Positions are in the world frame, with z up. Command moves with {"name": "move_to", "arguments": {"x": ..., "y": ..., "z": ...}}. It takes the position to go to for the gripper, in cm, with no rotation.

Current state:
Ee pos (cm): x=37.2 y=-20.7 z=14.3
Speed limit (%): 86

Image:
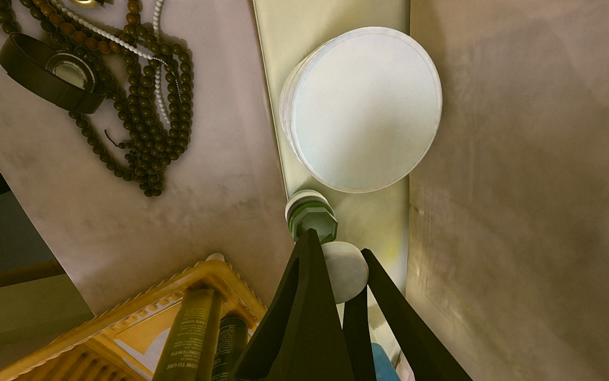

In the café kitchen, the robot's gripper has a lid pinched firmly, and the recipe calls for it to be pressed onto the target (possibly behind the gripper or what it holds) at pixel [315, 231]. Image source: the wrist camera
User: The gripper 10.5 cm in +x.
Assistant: {"name": "move_to", "arguments": {"x": 47.7, "y": -20.7, "z": 14.3}}
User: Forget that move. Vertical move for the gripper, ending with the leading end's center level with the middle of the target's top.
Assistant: {"name": "move_to", "arguments": {"x": 37.2, "y": -20.7, "z": 12.0}}
